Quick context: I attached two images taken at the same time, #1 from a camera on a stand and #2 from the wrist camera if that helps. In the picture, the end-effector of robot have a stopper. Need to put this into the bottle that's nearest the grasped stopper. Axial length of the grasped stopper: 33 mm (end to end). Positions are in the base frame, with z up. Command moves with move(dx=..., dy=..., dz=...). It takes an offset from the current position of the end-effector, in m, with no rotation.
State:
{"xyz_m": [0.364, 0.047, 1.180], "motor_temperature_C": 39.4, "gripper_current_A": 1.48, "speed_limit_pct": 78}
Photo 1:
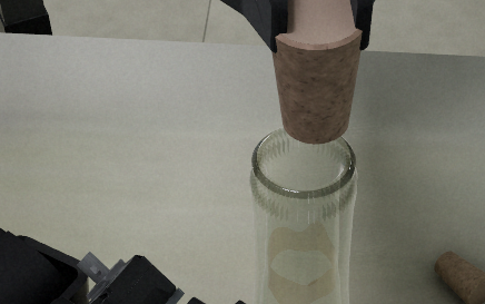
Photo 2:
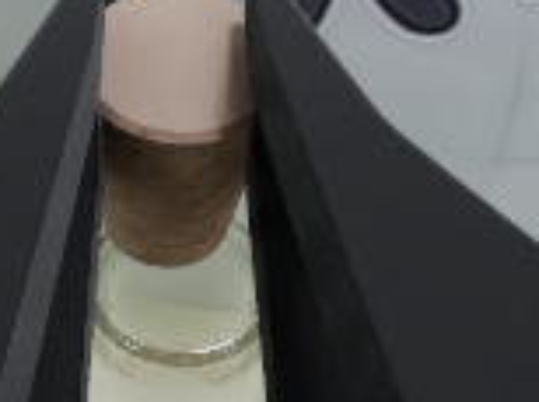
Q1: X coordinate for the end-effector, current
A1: 0.364 m

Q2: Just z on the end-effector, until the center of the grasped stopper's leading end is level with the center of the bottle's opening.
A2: move(dx=0.000, dy=0.000, dz=-0.014)
